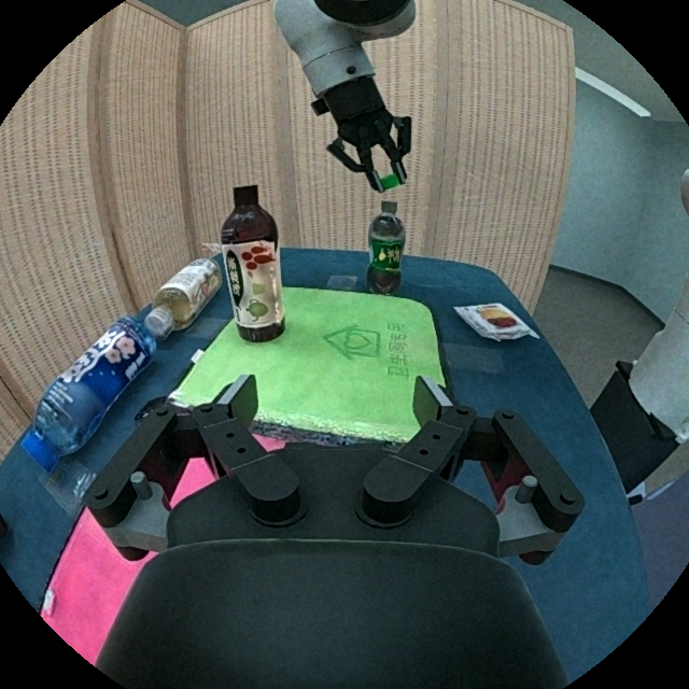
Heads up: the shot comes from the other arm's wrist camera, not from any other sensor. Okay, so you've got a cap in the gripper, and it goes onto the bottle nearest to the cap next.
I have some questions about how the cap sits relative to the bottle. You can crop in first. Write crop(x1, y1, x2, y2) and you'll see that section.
crop(340, 150, 450, 260)
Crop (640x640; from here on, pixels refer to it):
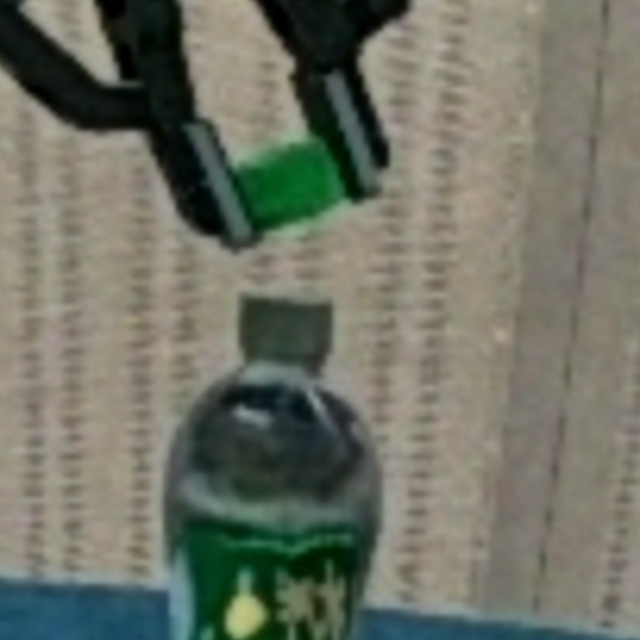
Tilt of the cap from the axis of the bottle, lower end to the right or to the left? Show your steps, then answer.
Lower end at [294, 214]
10 mm back along its center line: [280, 181]
If it were straight, that would be at [296, 179]
The difference has a component of 16.3 px to the left
At about 3.79 px/mm, that's 16.3 / 3.79 = 4.3 mm
Its top leans asin(4.3 / 10) = 25° that way, so its lower end points to the right
Answer: right
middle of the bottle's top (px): [287, 295]
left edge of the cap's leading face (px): [241, 233]
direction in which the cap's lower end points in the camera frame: [0.42, 0.71, 0.56]
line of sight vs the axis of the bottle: 84°
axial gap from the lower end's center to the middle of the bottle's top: 23.0 mm
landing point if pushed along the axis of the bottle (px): [289, 295]
